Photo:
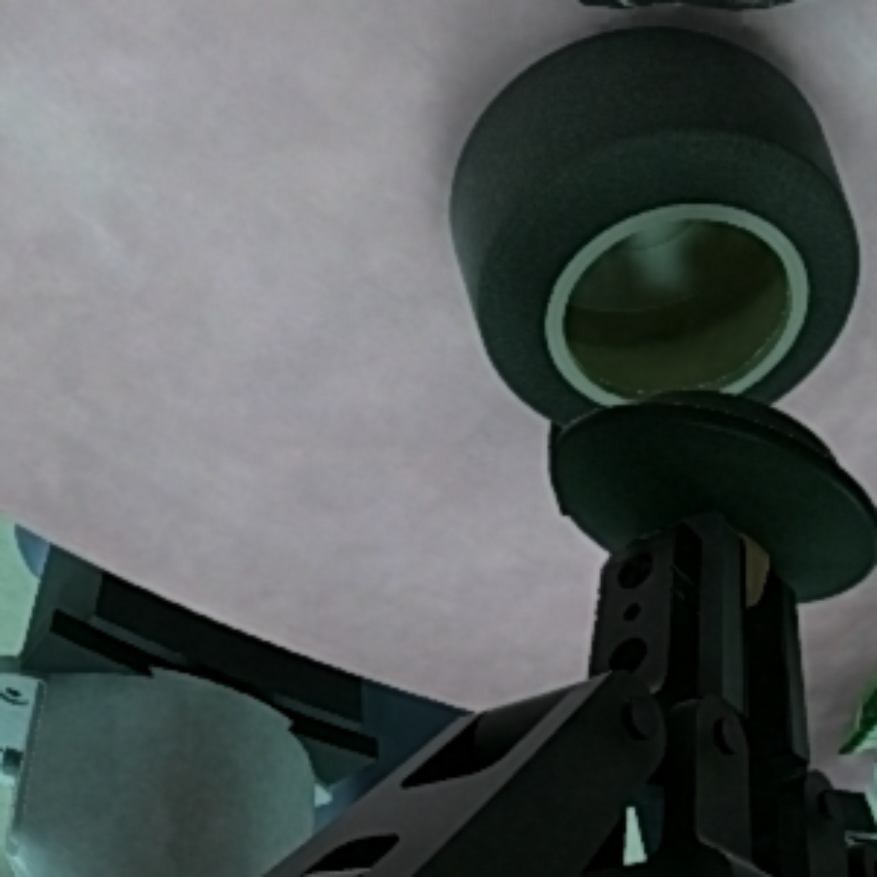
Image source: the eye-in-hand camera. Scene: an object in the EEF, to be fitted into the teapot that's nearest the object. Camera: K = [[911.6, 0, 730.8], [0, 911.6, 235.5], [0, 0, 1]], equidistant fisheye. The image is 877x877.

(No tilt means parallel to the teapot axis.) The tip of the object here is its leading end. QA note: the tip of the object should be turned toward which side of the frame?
Left
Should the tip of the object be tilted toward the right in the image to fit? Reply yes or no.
no
